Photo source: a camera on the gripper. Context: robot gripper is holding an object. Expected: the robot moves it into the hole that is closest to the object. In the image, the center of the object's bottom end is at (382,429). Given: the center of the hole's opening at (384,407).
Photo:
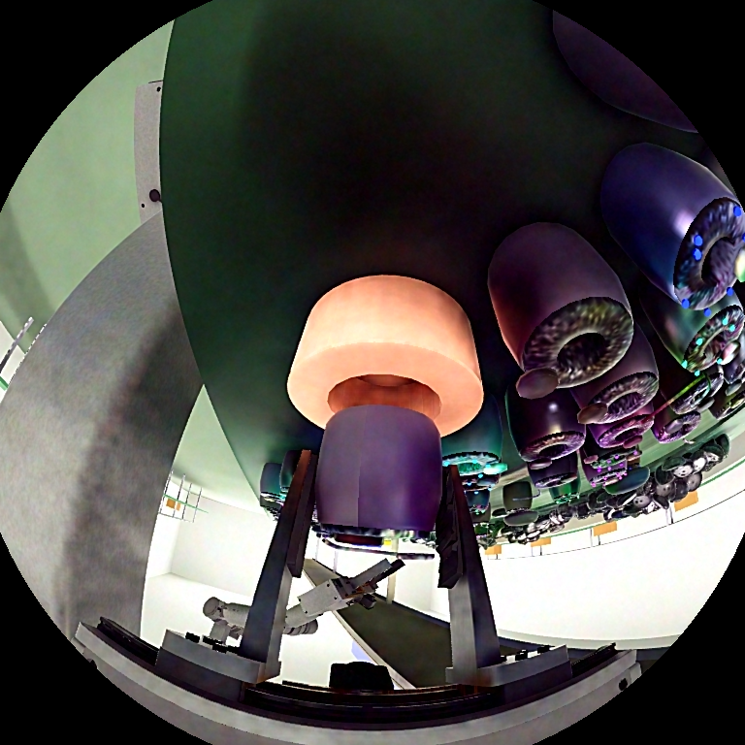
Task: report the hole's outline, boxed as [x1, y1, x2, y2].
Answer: [327, 374, 441, 431]

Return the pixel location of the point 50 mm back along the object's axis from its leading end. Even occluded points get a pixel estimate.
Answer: (373,544)

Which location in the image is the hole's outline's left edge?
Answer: (327,403)

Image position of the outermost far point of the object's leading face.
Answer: (381,446)

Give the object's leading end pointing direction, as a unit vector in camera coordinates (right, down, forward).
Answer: [0.08, -0.83, 0.55]

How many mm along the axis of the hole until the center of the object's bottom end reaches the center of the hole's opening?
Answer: 11 mm

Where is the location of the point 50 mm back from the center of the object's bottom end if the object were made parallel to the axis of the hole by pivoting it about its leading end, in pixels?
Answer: (373,544)

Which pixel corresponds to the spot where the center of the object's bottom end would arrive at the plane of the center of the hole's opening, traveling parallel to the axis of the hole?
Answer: (384,408)

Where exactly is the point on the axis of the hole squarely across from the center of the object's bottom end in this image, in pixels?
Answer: (382,428)

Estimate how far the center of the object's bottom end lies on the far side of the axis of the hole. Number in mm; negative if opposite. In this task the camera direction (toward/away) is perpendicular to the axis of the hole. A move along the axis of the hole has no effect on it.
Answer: +1

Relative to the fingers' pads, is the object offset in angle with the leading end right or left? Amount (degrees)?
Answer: 0 degrees

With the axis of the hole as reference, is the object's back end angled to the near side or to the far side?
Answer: Far side

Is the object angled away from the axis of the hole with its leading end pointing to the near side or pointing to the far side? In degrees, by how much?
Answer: Near side, 3 degrees
